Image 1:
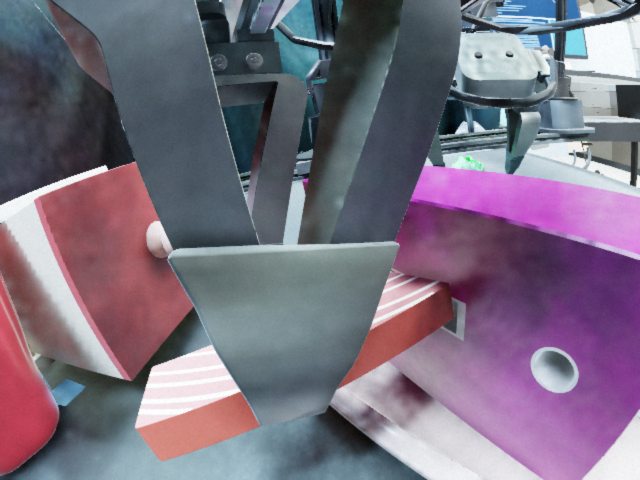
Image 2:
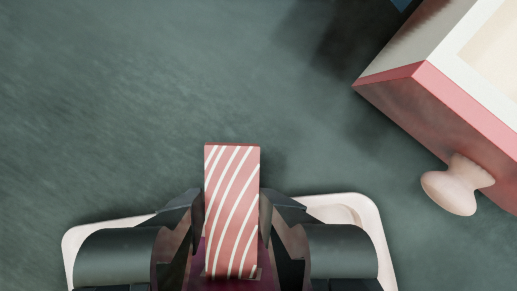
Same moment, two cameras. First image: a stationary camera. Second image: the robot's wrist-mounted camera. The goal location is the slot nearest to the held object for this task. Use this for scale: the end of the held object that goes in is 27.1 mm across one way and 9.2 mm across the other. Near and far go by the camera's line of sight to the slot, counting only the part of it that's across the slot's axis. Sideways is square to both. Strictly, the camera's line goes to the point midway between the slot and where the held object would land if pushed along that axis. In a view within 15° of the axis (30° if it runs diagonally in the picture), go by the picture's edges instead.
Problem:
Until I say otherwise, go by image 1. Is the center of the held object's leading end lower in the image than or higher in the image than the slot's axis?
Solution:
higher
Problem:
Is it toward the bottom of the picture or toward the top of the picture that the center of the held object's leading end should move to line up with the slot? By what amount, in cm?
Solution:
0.20 cm down
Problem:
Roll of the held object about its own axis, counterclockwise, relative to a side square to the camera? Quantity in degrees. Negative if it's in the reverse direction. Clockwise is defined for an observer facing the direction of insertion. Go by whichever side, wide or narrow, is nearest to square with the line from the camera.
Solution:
-28
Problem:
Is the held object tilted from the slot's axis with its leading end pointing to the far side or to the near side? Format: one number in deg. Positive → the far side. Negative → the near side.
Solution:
-1
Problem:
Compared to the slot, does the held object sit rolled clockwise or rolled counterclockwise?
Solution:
counterclockwise
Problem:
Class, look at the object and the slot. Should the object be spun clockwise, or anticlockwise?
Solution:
clockwise
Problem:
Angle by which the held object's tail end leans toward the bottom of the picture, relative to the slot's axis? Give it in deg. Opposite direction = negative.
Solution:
-1
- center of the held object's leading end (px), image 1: (417, 290)
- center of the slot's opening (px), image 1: (418, 298)
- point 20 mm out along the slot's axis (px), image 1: (360, 333)
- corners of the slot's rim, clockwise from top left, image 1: (385, 267), (457, 302), (456, 334), (389, 295)
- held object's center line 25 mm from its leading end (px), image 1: (339, 332)
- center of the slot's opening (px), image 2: (231, 272)
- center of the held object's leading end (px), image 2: (231, 274)
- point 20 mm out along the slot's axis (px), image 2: (231, 238)
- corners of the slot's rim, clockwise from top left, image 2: (209, 265), (257, 268), (255, 279), (204, 275)
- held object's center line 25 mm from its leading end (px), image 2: (231, 231)
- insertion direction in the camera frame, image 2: [0.00, 0.99, 0.17]
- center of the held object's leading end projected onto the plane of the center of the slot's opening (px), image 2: (231, 274)
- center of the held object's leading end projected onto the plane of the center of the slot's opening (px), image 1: (417, 290)
